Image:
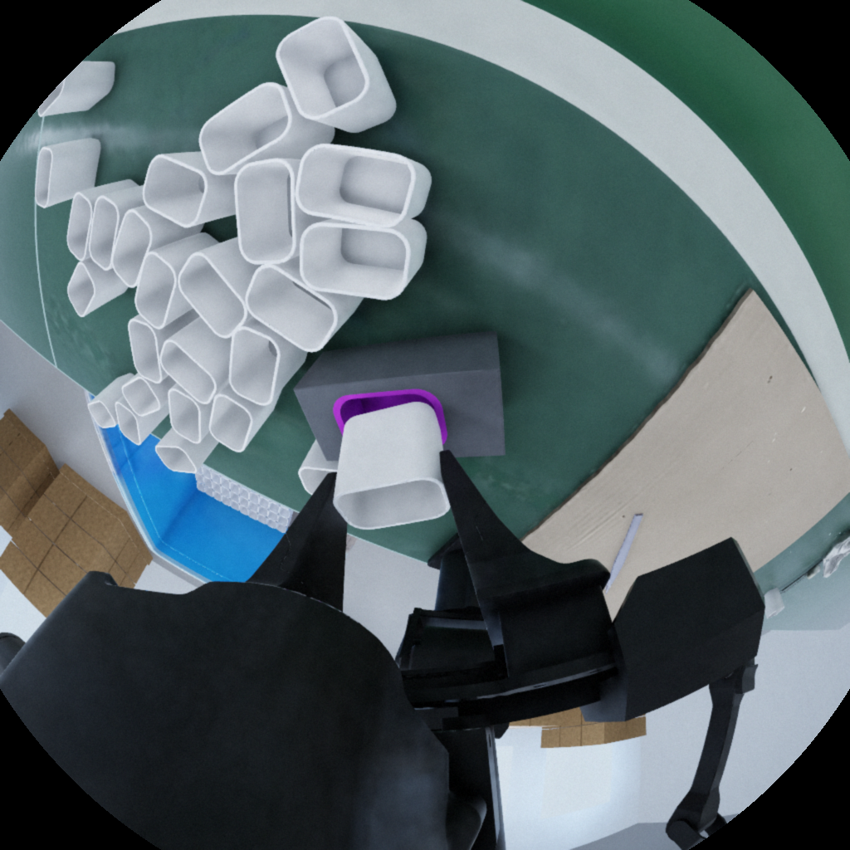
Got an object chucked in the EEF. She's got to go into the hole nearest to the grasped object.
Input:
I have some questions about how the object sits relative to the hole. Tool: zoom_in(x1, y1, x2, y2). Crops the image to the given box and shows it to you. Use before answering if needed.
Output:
zoom_in(320, 360, 520, 560)
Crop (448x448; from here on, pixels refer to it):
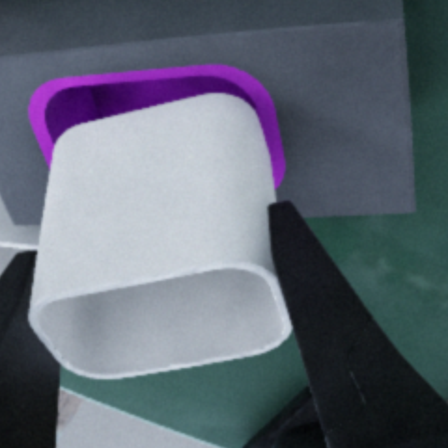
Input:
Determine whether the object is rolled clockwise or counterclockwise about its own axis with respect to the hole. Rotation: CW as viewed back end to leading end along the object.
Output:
Counterclockwise
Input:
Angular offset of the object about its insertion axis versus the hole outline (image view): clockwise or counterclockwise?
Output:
counterclockwise
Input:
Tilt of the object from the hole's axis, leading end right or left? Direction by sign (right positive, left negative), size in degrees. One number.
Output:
-12.1
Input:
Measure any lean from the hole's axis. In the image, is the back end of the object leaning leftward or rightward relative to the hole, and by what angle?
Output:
Rightward, 12.1°
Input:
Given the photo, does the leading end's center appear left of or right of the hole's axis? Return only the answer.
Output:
Right
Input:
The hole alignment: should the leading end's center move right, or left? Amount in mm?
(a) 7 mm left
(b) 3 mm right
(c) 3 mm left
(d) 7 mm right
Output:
c
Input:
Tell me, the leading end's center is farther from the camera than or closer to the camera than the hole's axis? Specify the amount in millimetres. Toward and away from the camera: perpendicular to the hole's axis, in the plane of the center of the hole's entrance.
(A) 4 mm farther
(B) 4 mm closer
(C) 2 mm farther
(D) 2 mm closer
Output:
D
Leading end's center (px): (162, 157)
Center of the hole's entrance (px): (154, 142)
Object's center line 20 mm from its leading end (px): (161, 230)
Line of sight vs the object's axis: 42.7°
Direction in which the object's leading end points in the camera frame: [-0.06, -0.67, 0.74]
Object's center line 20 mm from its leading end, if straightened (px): (139, 225)
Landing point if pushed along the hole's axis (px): (167, 141)
